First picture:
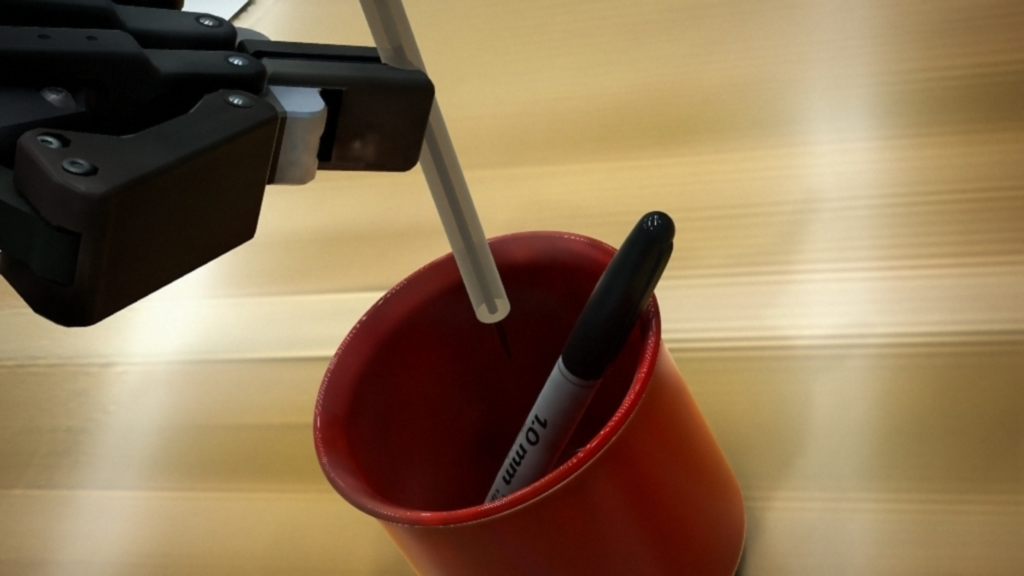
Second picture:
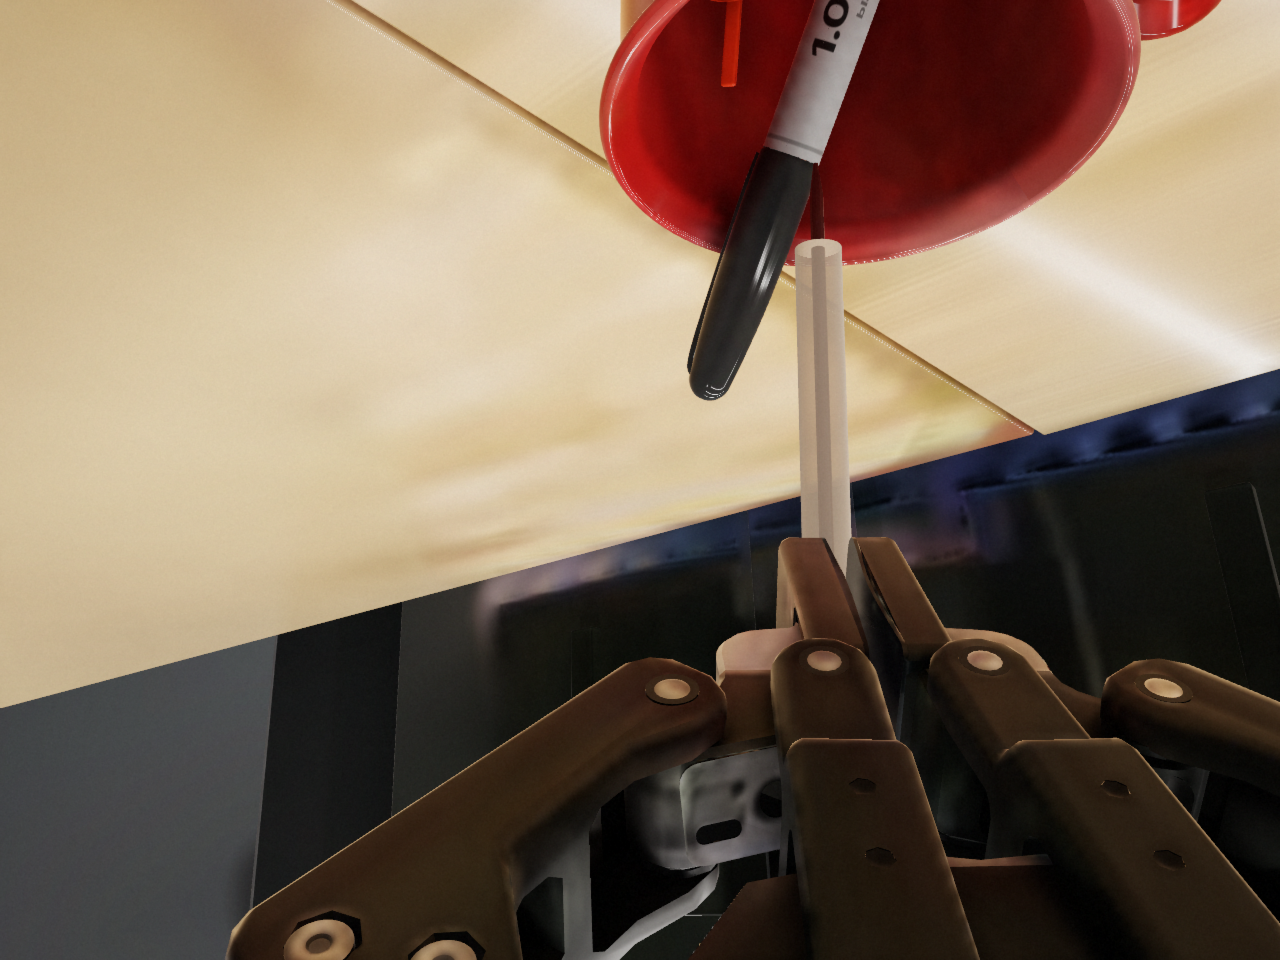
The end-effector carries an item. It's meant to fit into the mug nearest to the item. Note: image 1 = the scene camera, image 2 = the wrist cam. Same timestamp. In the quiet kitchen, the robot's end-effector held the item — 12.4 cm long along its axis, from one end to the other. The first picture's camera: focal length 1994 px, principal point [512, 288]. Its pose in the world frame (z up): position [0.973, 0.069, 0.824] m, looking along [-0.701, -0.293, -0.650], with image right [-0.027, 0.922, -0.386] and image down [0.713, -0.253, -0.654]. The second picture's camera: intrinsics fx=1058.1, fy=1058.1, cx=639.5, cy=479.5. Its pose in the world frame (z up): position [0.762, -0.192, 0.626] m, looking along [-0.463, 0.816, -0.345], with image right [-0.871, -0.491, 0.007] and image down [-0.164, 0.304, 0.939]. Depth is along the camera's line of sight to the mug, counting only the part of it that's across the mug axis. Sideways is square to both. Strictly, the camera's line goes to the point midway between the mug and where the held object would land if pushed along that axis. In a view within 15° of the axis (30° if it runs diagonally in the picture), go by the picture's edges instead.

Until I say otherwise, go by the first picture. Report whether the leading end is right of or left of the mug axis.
Right

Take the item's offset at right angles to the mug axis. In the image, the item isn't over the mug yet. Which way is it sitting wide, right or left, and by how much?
Right, 6.9 mm

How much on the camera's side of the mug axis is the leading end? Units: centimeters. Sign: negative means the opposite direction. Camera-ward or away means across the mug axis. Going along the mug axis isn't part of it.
0.58

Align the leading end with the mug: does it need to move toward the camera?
No

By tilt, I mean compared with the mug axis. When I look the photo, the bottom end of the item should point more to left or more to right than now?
right
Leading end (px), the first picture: [511, 360]
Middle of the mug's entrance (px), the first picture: [480, 366]
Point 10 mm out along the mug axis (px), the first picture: [463, 339]
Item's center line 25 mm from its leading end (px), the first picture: [483, 282]
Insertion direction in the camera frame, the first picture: [0.39, 0.65, 0.65]
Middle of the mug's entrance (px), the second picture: [858, 130]
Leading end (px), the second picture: [815, 163]
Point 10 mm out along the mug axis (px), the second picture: [862, 180]
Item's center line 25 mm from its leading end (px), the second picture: [819, 297]
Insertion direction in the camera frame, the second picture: [-0.01, -0.94, 0.35]
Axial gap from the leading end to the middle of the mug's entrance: 0.18 cm
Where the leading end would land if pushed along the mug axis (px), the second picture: [814, 154]
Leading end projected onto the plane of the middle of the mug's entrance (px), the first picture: [514, 364]

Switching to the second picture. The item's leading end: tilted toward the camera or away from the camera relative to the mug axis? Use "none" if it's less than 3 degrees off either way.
Toward

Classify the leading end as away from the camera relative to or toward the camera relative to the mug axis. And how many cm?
0.49 cm away
